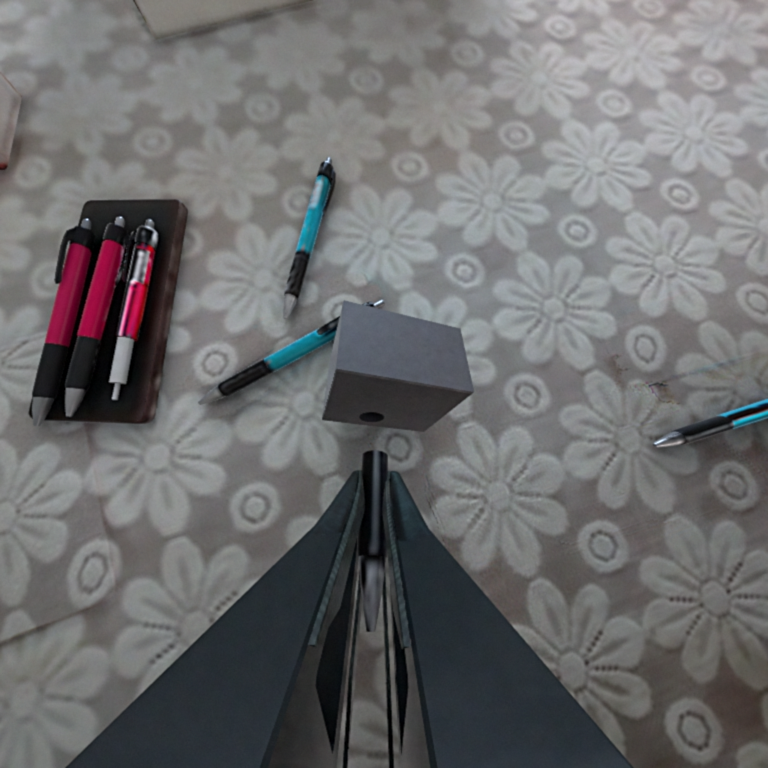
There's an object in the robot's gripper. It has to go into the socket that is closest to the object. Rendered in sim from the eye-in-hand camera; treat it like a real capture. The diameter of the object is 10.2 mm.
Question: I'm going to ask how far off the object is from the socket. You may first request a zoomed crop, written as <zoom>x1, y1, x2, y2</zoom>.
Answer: <zoom>260, 330, 480, 550</zoom>
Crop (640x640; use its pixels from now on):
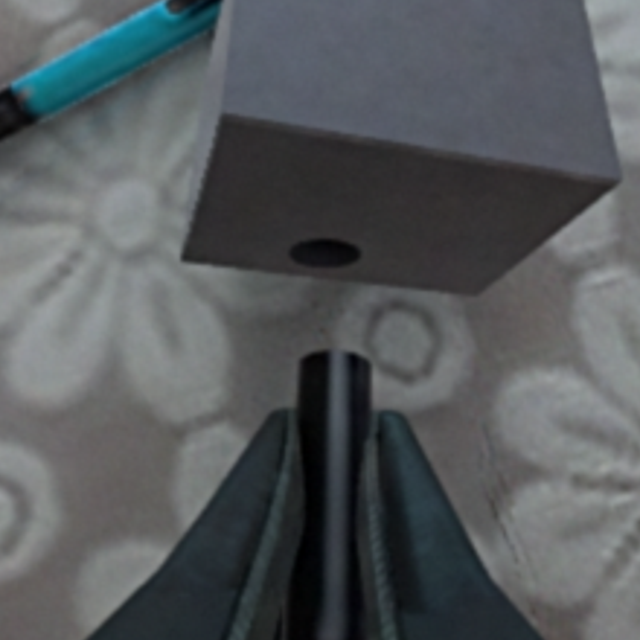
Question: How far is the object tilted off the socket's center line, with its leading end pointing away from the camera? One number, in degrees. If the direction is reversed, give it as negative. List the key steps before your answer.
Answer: If it were straight, the object would be seen about 75° from end-on
It's seen about 66° from end-on
Its back end leans 75 - 66 = 9° towards the camera, so its leading end points away from the camera
Answer: 9
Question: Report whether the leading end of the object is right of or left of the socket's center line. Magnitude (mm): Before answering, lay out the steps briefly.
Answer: Leading end at (334, 366), socket at (325, 254)
Gap along the axis ≈ 18.7 mm
Pushed straight in, it lands at (336, 239)
Its miss has a component of 10.8 px right
Scale that way ≈ 6.64 px/mm
Offset = 10.8 / 6.64 = 1.6 mm
Answer: 1.6 mm right
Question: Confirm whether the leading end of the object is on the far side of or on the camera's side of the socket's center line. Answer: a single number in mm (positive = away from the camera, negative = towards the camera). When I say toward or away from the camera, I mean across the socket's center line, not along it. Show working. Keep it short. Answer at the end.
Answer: Leading end at (334, 366), socket at (325, 254)
Gap along the axis ≈ 18.7 mm
Pushed straight in, it lands at (336, 239)
Its miss has a component of 15.3 px towards the camera
Scale that way ≈ 2.75 px/mm
Offset = 15.3 / 2.75 = 5.6 mm
Answer: -5.6
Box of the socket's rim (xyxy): [288, 238, 362, 268]
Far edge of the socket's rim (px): (325, 268)
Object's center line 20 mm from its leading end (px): (330, 528)
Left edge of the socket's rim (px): (288, 253)
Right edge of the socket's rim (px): (362, 254)
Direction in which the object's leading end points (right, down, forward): [0.00, -0.76, 0.64]
